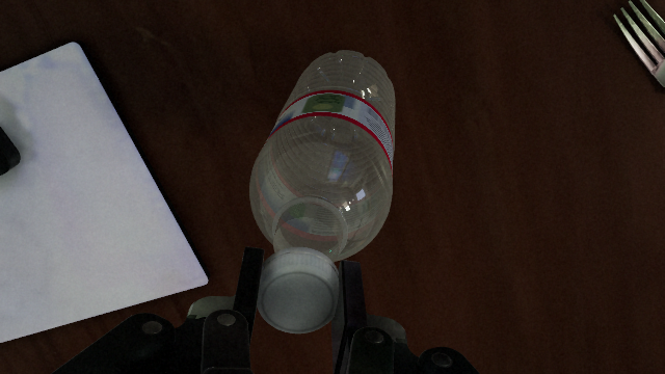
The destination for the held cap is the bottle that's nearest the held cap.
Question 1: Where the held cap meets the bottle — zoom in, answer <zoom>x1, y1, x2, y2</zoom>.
<zoom>210, 180, 380, 350</zoom>
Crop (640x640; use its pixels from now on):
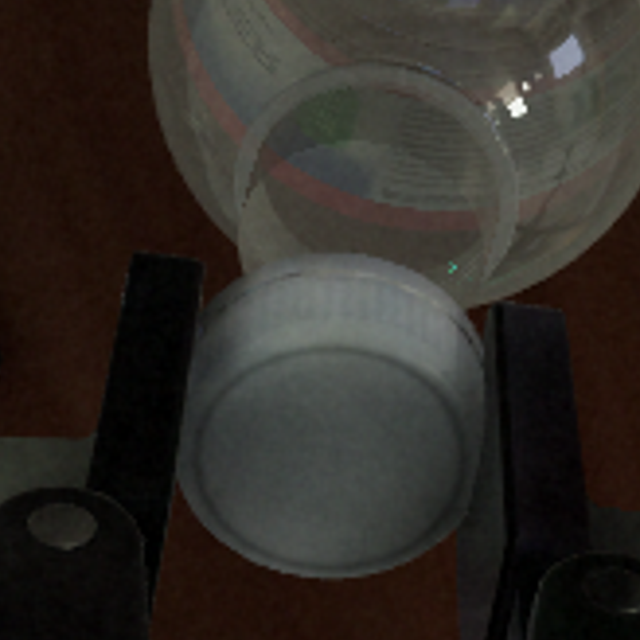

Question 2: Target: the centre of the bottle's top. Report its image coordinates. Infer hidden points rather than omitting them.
(360, 250)

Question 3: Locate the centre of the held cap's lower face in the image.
(333, 383)

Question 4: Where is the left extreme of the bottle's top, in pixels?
(238, 218)

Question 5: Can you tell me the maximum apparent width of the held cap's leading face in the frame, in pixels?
312

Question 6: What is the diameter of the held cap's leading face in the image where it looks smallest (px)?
257

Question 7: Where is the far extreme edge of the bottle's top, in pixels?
(333, 352)

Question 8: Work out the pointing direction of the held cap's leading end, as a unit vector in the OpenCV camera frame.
[-0.03, -0.43, 0.90]

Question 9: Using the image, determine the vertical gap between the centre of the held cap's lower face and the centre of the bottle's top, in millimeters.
16.8

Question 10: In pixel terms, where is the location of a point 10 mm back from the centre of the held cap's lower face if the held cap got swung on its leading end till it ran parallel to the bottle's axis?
(316, 448)

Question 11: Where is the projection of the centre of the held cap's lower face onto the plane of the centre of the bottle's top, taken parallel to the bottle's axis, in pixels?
(358, 286)

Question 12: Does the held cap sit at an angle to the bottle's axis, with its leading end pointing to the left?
Yes

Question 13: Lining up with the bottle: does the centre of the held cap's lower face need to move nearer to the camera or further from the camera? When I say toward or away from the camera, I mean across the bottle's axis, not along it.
Nearer

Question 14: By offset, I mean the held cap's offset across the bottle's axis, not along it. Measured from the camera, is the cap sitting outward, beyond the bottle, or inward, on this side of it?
Outward

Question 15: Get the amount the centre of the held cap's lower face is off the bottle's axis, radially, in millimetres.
4.2
